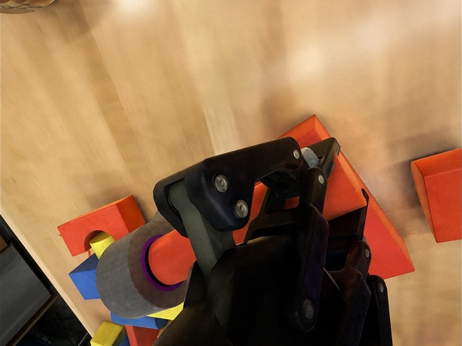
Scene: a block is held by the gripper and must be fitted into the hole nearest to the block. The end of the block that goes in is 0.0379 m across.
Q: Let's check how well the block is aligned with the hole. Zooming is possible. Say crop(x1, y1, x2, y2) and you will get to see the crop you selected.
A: crop(90, 96, 340, 346)
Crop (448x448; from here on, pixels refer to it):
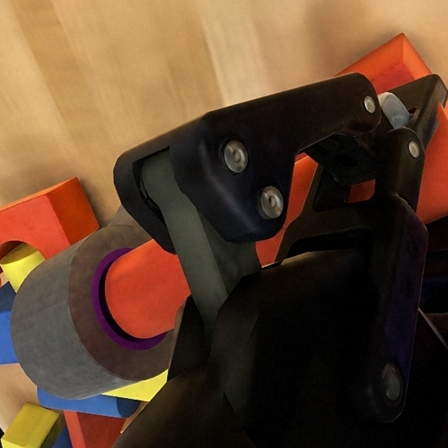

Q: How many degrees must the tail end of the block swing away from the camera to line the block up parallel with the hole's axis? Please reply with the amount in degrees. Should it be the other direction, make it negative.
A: -3.7

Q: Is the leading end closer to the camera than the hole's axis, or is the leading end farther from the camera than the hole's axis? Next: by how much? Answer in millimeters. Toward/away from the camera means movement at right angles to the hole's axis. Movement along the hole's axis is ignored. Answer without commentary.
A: closer, 0.2 mm

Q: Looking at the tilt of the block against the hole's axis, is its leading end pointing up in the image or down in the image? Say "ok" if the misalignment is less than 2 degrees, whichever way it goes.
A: ok
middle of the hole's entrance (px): [135, 296]
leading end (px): [138, 295]
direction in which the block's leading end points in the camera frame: [-0.78, 0.45, 0.43]
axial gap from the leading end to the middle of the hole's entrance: 2.3 mm
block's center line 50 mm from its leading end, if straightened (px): [220, 259]
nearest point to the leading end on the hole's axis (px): [138, 295]
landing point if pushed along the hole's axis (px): [135, 296]
